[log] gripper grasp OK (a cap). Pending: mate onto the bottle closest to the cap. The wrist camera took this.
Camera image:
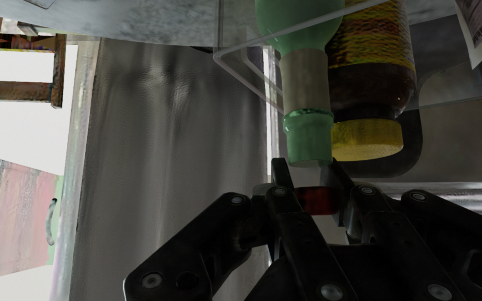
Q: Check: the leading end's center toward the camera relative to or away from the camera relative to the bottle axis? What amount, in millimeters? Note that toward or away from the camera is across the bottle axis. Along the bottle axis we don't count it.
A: Unclear from this view: probably between 0.0 mm and 12.0 mm away. I'd look again from closer, or from another side.
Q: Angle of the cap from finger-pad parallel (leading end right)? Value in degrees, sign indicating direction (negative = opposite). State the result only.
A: -1
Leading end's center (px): (307, 188)
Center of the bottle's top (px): (310, 164)
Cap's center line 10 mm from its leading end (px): (309, 208)
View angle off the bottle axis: 80 degrees
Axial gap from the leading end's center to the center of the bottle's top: 11.9 mm
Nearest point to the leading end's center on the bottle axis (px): (311, 187)
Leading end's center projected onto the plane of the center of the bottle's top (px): (306, 166)
